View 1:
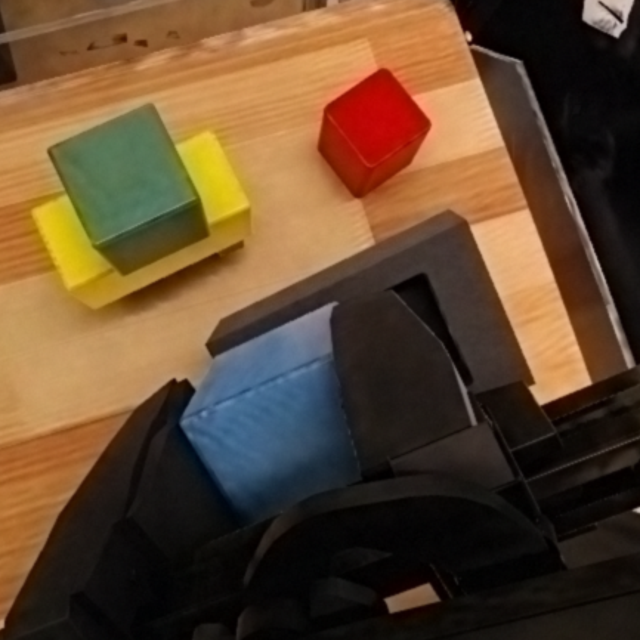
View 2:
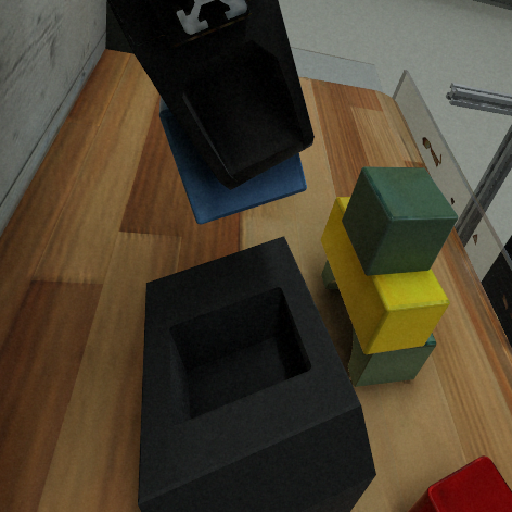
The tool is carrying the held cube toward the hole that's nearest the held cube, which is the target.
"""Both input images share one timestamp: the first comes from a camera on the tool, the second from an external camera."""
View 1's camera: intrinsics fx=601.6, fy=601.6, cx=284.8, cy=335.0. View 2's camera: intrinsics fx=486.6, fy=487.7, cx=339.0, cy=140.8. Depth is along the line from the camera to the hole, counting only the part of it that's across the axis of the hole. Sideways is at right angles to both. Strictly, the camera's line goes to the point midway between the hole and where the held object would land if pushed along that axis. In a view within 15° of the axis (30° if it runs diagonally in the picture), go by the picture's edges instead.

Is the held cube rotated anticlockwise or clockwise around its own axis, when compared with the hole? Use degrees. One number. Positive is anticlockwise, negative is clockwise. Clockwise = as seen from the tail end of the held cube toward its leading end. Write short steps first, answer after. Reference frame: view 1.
Across its leading end, its midline runs from [244, 411] to [368, 359]
Matched to the hole, that would run from [244, 412] to [367, 358]
So it's rolled about 1° clockwise
=> -1
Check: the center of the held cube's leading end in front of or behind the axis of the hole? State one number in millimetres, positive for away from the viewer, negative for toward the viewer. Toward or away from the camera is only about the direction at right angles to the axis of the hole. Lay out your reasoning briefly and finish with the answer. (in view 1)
View 1: leading end at [304, 386], hole at [390, 355]
View 2: leading end at [246, 186], hole at [234, 346]
Let g be the gap along the axis, d the offset away from view 1's camera, and s the offset to the right in view 1
s ≈ -20.6 mm
In view 1 it looks 2.1 mm out along the axis: 0.35 g + 0.92 d + 0.17 s = 2.1
In view 2 it looks 37.3 mm out along the axis: 0.74 g + 0.29 d - 0.6 s = 37.3
Solving: g = 36.8 mm, d = -7.9 mm
=> -7.9
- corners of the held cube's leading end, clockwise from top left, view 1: [212, 355], [338, 298], [396, 416], [274, 464]
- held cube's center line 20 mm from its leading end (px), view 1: [297, 431]
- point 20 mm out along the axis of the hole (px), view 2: [215, 287]
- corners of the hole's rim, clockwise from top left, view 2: [169, 326], [281, 285], [312, 369], [172, 427]
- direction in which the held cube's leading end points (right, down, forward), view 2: [0.18, 0.91, 0.38]
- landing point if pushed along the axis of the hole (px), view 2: [275, 290]
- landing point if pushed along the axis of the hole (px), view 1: [311, 332]
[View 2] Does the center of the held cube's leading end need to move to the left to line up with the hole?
yes
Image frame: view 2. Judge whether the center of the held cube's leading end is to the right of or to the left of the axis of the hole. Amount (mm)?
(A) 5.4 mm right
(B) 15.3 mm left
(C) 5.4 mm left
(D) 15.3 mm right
D
